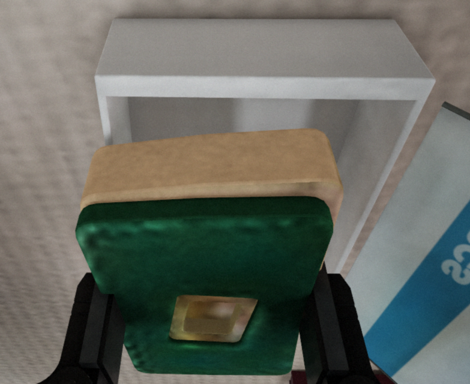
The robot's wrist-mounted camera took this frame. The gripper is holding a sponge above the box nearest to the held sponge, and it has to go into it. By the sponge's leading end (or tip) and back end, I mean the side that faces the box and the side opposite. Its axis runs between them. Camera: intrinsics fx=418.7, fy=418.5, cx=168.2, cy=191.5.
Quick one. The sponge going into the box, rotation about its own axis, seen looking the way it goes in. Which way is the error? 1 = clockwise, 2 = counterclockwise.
2
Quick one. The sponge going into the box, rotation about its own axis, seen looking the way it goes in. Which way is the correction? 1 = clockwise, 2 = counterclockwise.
1
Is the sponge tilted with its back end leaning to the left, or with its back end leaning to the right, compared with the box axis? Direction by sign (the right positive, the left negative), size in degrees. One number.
0
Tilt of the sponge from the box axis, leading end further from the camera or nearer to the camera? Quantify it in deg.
nearer, 1°
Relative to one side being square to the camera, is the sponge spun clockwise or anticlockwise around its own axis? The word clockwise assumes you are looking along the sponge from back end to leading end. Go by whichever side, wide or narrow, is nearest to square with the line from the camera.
anticlockwise
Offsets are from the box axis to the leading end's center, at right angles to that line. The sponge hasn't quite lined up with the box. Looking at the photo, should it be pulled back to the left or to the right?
It should be pulled back to the right.
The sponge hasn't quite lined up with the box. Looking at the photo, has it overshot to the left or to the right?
It has overshot to the left.
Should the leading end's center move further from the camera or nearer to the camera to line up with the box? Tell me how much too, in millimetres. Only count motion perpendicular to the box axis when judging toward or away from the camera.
nearer, 0.7 mm
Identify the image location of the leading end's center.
[207, 246]
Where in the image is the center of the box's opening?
[236, 235]
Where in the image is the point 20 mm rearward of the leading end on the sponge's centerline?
[207, 294]
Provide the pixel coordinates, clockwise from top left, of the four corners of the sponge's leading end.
[78, 135], [331, 124], [287, 315], [139, 314]
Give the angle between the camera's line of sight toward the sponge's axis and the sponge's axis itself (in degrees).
55°
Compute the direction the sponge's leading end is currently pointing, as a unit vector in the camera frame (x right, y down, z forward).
[0.06, -0.74, 0.67]
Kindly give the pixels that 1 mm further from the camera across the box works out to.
1.6
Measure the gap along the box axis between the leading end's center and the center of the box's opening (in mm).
4.7 mm
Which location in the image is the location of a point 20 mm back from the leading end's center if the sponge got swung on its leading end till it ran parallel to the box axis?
[207, 294]
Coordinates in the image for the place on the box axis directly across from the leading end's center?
[237, 245]
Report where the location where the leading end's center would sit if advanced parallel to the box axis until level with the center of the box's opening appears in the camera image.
[207, 236]
